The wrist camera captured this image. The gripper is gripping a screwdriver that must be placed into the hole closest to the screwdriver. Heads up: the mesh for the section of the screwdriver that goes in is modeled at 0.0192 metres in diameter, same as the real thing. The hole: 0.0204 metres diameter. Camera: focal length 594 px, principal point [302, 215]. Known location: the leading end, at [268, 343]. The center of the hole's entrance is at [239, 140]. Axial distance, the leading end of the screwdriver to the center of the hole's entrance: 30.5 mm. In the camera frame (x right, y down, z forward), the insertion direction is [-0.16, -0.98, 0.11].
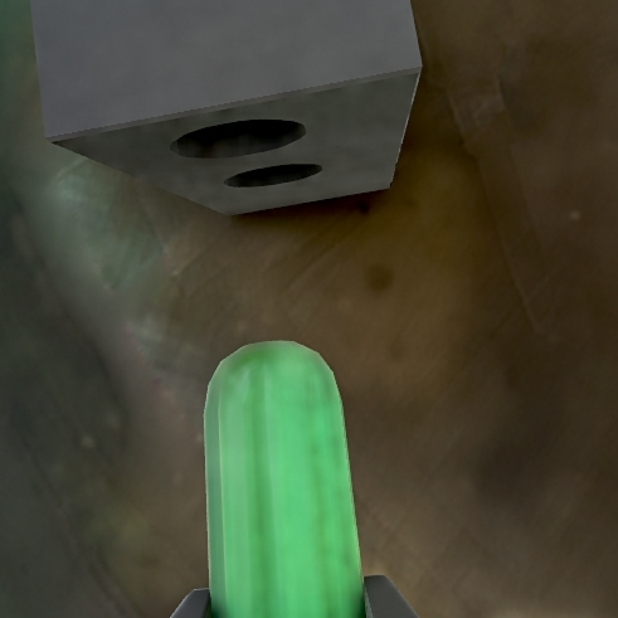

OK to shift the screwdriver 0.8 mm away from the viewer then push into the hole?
No. That move goes the wrong way. Swing the screwdriver's back end 4° to the right and 15° away from the viewer, pivoting on its leading end. Move the screwdriver 0.8 mm toward the viewer. Then push it straight in.

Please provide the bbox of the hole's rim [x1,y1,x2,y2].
[170, 119, 306, 158]

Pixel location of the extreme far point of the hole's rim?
[241, 156]

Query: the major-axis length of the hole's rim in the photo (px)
138 px

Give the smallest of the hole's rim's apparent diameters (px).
35 px

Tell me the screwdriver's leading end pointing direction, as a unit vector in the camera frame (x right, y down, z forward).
[-0.10, -0.93, 0.37]

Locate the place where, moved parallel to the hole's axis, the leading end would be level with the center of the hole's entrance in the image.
[238, 142]

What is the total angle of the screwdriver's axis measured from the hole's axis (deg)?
15°
